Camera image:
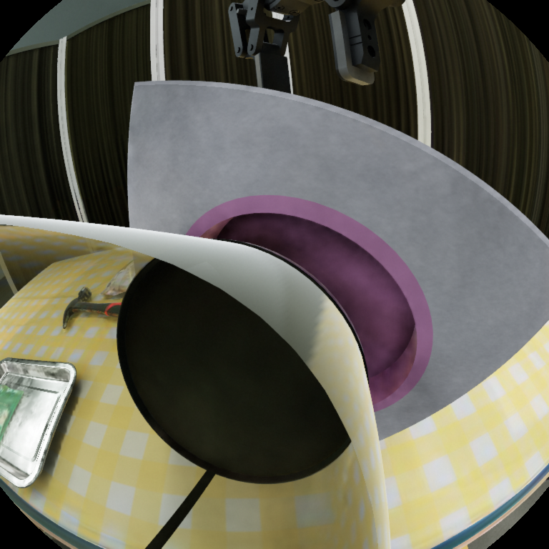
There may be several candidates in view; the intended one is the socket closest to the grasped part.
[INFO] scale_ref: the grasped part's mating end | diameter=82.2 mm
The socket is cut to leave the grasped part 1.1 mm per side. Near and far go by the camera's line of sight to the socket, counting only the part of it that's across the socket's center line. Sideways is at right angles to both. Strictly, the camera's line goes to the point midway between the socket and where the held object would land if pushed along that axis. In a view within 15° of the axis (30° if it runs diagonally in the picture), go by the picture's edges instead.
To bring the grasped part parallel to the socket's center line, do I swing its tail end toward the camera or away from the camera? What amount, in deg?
28.2 degrees away
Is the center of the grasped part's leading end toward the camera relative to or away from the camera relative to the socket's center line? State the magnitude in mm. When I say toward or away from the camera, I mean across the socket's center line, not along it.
6 mm away
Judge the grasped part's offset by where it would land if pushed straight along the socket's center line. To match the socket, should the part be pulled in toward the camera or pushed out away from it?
Pulled in
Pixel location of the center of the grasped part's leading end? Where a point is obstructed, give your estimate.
[221, 382]
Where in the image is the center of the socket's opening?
[281, 341]
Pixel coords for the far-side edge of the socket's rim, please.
[246, 383]
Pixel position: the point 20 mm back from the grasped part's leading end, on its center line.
[183, 418]
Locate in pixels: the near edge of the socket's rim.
[354, 242]
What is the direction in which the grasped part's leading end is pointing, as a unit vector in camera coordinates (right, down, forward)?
[0.26, -0.07, 0.96]
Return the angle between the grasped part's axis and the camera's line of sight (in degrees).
40.5
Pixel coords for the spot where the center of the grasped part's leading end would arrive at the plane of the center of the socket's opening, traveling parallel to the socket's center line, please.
[256, 336]
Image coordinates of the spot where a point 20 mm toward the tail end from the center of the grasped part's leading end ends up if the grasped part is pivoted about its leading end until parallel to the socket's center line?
[180, 433]
